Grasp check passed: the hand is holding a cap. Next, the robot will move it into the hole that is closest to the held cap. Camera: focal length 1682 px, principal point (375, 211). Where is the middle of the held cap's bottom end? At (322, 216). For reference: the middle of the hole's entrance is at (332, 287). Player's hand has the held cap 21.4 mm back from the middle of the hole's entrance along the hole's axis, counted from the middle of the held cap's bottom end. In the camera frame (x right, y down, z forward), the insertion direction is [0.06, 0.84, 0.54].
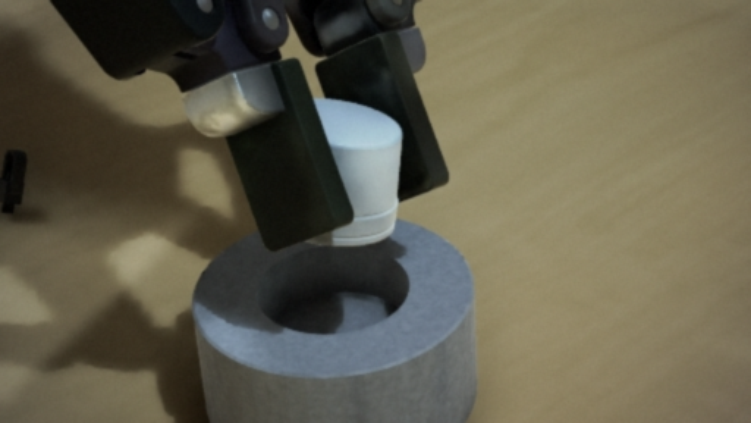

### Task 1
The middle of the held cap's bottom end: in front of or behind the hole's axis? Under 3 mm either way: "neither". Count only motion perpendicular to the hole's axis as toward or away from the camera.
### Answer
neither

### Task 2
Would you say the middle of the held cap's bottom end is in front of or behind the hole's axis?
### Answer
in front

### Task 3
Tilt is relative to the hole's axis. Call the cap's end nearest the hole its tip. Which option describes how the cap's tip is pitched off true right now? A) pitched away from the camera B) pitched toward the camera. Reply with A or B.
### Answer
B

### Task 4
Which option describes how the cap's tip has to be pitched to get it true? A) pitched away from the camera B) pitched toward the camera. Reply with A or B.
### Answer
A

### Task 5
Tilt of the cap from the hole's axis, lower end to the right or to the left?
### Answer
left
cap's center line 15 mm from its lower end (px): (332, 154)
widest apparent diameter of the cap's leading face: 145 px
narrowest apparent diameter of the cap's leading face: 56 px
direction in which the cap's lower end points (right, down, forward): [-0.16, 0.91, 0.38]
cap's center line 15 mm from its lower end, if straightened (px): (317, 159)
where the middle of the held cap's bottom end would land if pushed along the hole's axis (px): (329, 293)
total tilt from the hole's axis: 16.0°
